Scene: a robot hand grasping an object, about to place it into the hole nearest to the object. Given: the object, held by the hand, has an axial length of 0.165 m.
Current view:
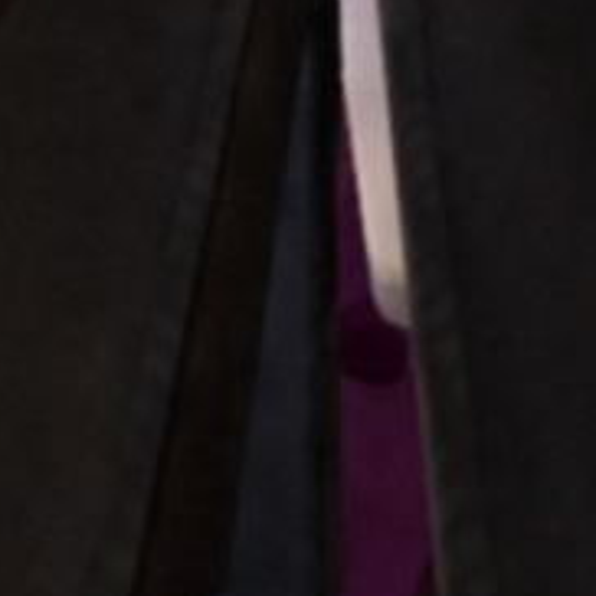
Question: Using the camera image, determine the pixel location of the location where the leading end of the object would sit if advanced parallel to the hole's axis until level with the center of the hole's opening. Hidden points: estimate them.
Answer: (410,317)
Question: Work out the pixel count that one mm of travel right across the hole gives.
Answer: 12.1
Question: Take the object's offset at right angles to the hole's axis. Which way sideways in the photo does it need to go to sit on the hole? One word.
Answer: left
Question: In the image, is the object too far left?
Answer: No
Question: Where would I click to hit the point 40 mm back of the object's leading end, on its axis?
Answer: (382,55)
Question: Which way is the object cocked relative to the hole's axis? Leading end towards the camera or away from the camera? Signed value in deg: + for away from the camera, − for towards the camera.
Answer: -1
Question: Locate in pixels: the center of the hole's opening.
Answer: (376,340)
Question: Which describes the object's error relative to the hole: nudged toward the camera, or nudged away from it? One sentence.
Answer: It's nudged away from the camera.
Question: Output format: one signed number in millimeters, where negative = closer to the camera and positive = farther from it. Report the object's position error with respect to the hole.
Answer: 2
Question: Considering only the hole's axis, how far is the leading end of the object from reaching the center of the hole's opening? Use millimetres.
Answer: 4 mm
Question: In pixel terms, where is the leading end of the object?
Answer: (410,297)
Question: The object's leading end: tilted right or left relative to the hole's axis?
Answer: Right
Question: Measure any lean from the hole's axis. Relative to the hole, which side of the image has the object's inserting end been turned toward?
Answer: Right
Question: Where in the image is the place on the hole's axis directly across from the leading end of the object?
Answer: (375,320)
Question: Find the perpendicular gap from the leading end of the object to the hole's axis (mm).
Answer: 3 mm
